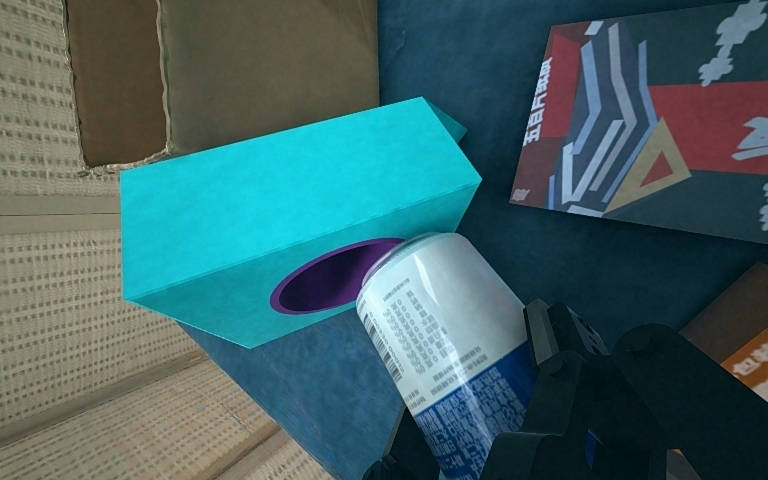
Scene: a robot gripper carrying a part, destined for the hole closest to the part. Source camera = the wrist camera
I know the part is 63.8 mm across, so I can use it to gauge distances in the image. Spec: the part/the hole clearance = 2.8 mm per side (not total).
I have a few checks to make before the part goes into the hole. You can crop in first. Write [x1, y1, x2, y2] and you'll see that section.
[170, 70, 580, 480]
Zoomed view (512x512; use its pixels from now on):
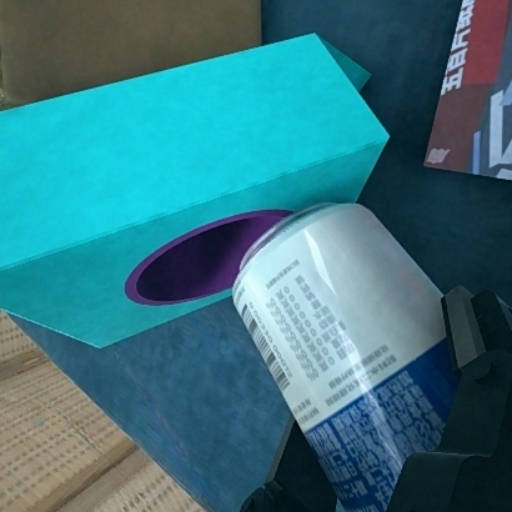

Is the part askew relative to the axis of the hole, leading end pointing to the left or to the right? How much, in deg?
7° left

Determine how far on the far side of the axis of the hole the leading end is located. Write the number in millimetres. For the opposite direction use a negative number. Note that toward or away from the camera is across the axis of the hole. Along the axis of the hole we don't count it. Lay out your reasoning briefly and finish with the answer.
Leading end at (292, 242), hole at (222, 263)
Gap along the axis ≈ 5.7 mm
Pushed straight in, it lands at (286, 230)
Its miss has a component of 3.5 px nearer to the camera
Scale that way ≈ 0.85 px/mm
Offset = 3.5 / 0.85 = 4.1 mm
=> -4.1

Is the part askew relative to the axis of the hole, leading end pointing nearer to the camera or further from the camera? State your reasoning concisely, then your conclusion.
If it were straight, the part would be seen about 71° from end-on
It's seen about 68° from end-on
Its rear end leans 71 - 68 = 3° nearer to the camera, so its leading end points further from the camera
=> Further
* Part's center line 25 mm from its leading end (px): (327, 294)
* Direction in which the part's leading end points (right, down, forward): [-0.50, -0.73, 0.47]
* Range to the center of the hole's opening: 15.5 cm
